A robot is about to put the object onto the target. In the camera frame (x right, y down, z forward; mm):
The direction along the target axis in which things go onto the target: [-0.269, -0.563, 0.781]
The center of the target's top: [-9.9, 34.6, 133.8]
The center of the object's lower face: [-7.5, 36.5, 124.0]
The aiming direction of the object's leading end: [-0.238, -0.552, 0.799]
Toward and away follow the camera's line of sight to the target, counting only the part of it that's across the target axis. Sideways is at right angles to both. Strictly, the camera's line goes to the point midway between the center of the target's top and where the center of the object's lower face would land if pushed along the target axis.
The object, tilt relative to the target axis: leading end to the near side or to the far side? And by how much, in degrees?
far side, 1.4°
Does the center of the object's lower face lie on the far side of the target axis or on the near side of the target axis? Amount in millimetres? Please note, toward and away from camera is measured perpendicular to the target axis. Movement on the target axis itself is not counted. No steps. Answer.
near side, 4.2 mm
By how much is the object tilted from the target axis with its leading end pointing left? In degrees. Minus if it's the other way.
-1.7
